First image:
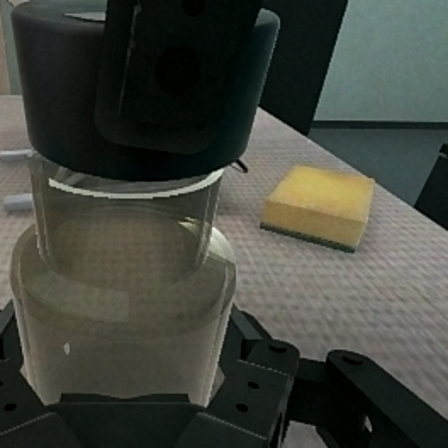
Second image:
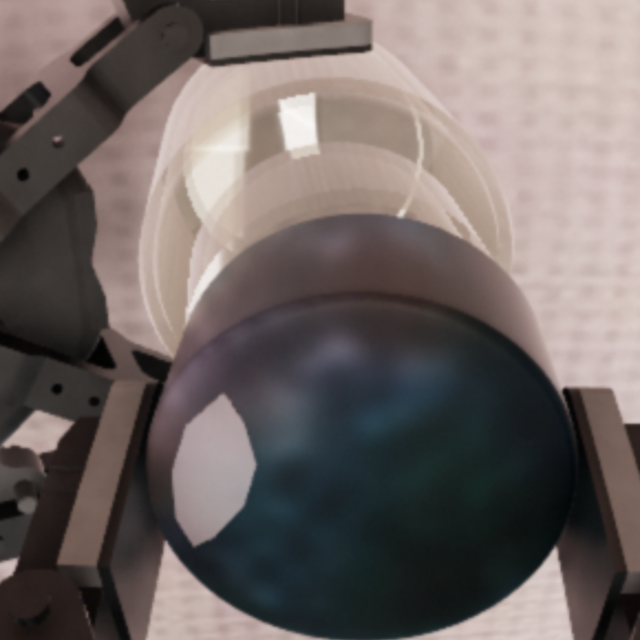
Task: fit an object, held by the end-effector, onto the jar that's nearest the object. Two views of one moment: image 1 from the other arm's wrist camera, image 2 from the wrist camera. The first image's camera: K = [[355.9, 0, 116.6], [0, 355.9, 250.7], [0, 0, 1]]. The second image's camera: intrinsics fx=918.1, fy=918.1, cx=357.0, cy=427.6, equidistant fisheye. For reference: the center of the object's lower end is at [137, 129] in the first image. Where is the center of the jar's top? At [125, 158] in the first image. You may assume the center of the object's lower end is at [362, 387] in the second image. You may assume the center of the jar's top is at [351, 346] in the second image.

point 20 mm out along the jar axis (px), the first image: [127, 83]
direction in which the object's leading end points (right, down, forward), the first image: [-0.02, 0.76, 0.65]
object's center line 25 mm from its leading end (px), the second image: [361, 482]
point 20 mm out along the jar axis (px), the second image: [368, 410]
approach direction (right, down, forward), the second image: [-0.13, -0.55, 0.83]
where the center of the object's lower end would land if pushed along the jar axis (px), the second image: [356, 362]
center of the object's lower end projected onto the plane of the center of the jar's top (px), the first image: [135, 158]
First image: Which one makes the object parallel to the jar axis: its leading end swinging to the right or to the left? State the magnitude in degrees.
right, 1°
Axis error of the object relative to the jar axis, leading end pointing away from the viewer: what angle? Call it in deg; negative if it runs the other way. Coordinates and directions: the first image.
8
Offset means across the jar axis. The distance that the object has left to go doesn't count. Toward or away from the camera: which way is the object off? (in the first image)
Away from the camera
